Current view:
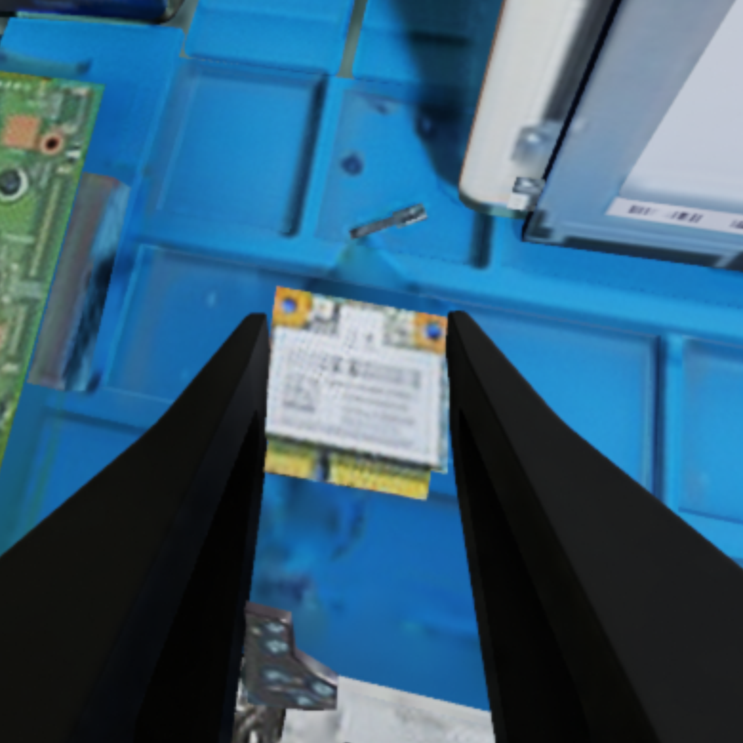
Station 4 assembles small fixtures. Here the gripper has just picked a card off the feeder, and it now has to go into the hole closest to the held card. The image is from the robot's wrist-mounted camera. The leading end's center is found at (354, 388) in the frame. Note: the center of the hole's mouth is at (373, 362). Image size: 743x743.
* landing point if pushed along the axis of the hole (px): (361, 384)
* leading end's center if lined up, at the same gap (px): (368, 363)
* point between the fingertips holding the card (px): (357, 339)
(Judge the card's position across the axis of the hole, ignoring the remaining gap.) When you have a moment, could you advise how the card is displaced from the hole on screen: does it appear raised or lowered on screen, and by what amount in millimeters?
Lowered, 4.0 mm
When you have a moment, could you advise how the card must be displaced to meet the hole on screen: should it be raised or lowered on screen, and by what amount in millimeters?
Raised, 4.0 mm
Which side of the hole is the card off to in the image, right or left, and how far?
Left, 2.4 mm
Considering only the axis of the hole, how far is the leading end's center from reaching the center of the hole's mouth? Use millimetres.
Hard to tell from nearly end-on: about 17 to 32 mm. A side view would help.
